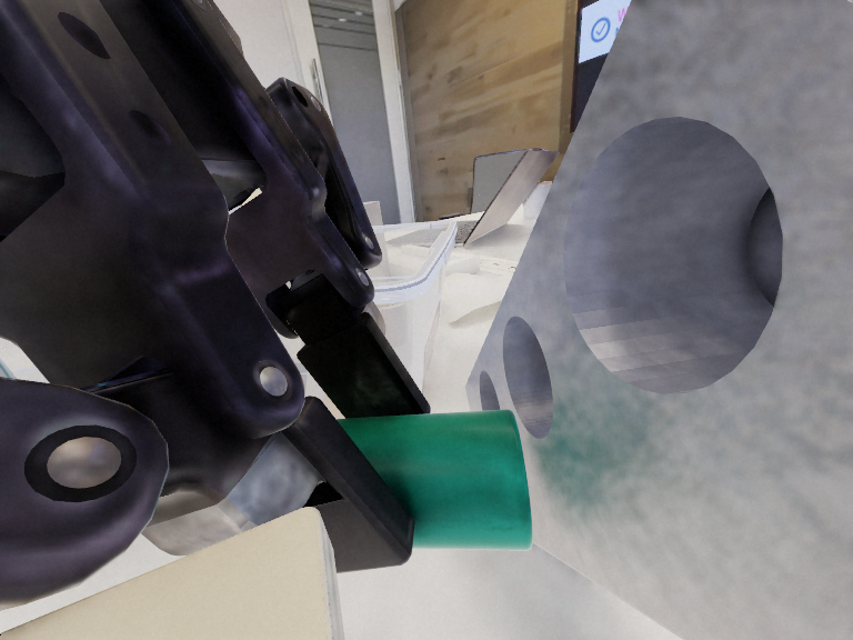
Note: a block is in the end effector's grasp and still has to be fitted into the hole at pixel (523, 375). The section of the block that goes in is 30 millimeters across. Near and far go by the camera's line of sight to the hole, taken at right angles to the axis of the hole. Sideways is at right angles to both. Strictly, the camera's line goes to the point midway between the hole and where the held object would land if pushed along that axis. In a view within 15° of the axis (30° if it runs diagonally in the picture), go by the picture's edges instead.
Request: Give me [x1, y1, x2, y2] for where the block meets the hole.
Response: [220, 180, 680, 640]
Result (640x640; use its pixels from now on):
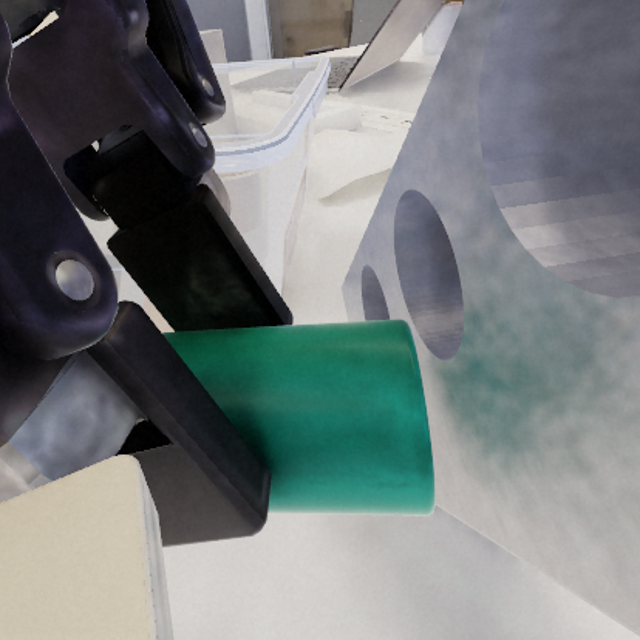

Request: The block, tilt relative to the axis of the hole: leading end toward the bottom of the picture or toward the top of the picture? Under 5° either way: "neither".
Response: Down

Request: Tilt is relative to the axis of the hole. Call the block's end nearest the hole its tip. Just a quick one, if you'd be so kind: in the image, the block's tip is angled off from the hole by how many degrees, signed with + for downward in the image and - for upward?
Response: +6°

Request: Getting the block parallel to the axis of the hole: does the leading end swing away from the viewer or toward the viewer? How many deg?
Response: 11° away

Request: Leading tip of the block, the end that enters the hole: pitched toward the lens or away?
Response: Toward the lens

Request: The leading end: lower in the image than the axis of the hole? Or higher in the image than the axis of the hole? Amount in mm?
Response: 22.5 mm lower

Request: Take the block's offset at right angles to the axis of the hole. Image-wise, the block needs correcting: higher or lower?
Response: Higher

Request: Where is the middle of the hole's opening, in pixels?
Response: (422, 272)

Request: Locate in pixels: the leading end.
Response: (419, 408)

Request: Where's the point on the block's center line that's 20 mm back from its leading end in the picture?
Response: (303, 410)

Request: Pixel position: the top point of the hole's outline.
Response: (401, 194)

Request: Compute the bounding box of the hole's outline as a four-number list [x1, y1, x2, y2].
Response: [393, 189, 463, 360]

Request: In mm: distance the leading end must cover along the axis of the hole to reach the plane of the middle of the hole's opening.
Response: 6.5 mm

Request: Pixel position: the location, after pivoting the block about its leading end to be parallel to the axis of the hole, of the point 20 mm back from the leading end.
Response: (304, 428)

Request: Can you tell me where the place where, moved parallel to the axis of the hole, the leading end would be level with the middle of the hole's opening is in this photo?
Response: (455, 401)
